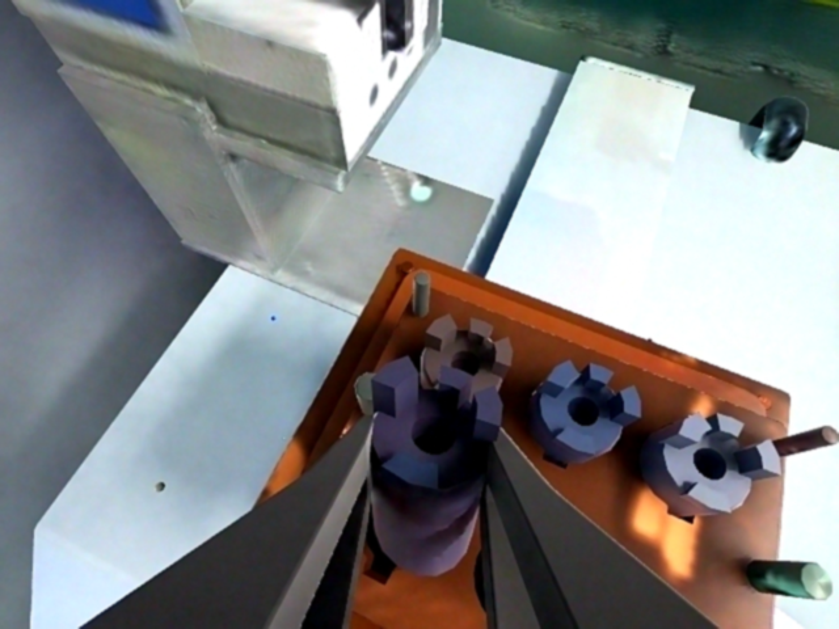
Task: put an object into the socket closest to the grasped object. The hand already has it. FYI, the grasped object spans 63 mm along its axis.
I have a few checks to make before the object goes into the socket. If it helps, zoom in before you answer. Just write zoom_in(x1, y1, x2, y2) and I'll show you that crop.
zoom_in(260, 289, 600, 629)
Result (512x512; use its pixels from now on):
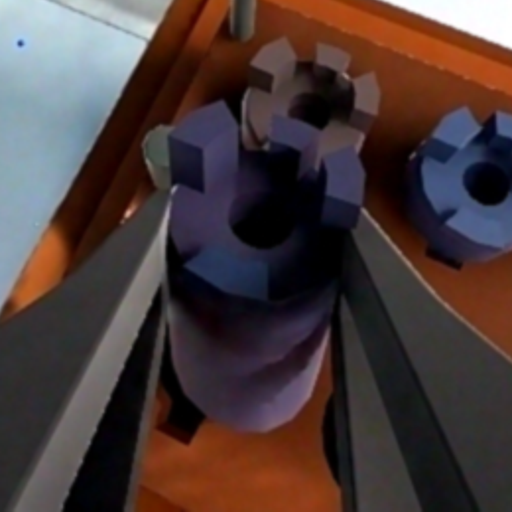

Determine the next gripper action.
Swing the object's tail end 20° down in the image, pivoting on its leading end. Move the object 8.7 mm left. Then push it straight in.

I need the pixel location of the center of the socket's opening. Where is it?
(204, 355)

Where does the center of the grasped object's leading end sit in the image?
(246, 356)

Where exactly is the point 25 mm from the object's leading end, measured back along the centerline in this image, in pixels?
(250, 298)

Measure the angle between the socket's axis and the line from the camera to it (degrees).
3

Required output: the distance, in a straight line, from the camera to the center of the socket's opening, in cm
16.5 cm

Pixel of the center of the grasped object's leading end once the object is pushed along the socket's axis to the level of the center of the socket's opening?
(245, 358)

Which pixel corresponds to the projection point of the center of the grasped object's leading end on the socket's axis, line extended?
(203, 353)
